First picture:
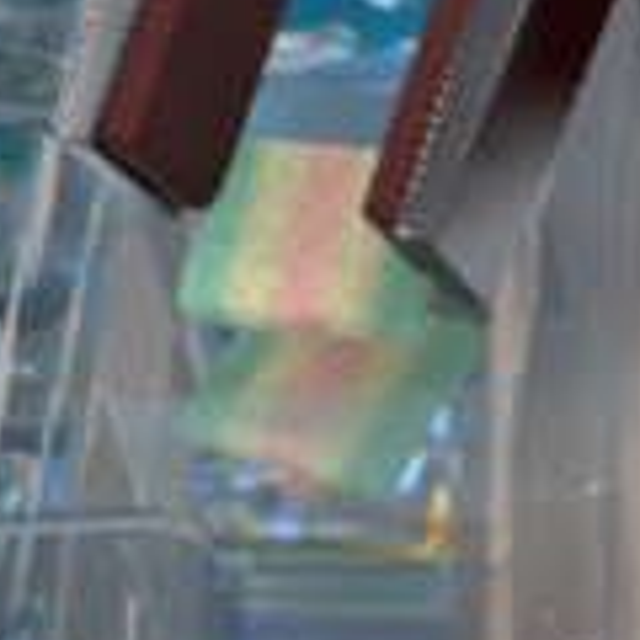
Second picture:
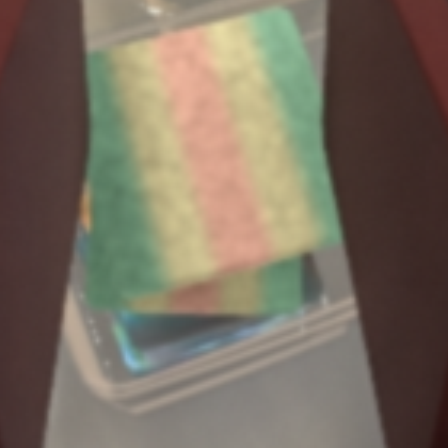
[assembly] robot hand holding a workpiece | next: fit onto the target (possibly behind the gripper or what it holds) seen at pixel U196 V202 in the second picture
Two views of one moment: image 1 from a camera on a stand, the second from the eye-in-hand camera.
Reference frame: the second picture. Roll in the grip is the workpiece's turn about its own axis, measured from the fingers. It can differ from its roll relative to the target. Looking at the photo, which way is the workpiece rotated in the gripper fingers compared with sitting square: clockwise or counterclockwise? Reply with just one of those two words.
counterclockwise

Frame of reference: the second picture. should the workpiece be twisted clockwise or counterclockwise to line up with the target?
clockwise

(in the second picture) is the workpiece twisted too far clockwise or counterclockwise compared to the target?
counterclockwise

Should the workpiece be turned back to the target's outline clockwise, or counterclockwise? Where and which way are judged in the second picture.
clockwise

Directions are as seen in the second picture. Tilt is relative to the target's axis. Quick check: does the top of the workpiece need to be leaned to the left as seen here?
No.

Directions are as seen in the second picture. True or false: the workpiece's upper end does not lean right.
true
